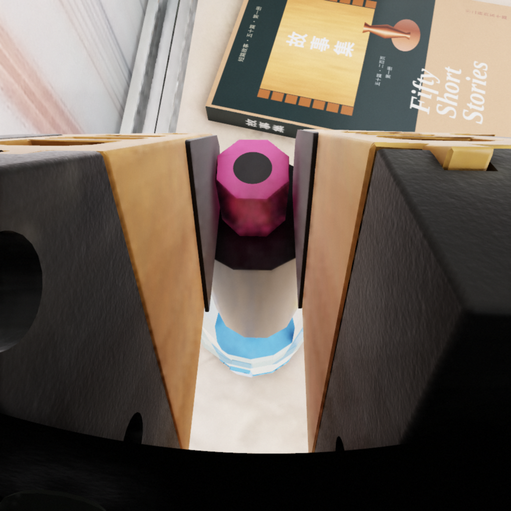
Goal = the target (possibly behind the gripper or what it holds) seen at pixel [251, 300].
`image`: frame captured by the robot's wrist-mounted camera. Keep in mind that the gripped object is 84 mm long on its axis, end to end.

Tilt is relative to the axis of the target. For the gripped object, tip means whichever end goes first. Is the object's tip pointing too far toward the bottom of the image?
Yes

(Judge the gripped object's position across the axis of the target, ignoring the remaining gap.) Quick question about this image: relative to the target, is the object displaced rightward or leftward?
It's displaced rightward.
